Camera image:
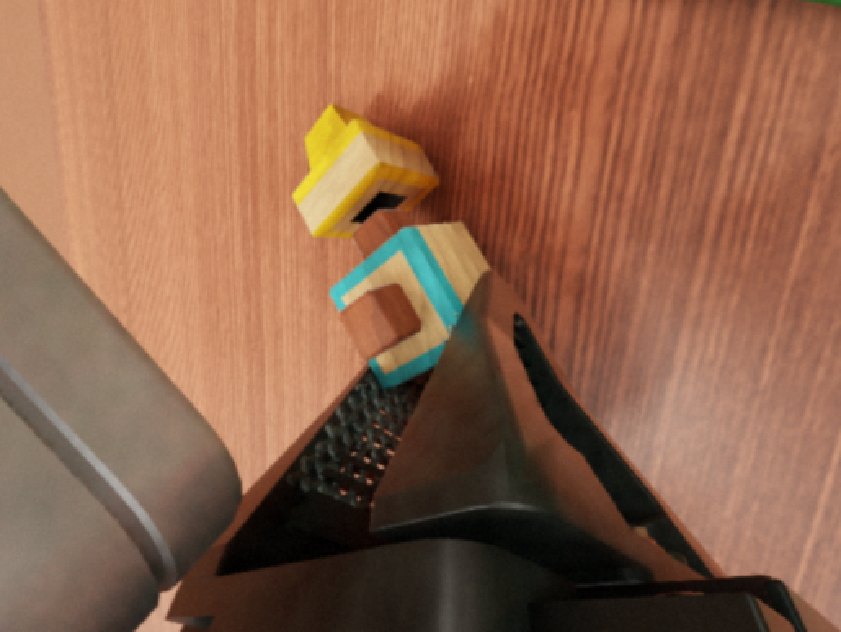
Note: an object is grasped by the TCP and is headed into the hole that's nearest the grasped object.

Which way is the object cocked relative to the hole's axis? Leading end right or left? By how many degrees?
1° left

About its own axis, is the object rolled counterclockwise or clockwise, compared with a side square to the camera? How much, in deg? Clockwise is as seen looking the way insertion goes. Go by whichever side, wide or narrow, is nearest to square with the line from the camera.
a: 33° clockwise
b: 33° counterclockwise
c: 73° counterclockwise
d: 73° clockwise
b

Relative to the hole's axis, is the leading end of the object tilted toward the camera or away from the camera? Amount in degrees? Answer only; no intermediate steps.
6° toward

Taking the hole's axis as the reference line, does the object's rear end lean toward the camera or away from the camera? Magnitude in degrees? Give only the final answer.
6° away

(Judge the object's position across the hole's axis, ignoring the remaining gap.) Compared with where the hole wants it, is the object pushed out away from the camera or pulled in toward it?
Pulled in

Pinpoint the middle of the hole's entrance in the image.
[379, 209]

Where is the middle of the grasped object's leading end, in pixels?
[376, 220]

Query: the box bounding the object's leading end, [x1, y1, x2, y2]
[346, 205, 405, 235]

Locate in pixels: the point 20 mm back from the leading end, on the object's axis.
[411, 281]

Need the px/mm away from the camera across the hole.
1.5

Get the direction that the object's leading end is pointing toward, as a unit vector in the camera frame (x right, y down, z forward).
[-0.50, -0.86, 0.07]

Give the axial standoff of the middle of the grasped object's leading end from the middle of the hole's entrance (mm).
6
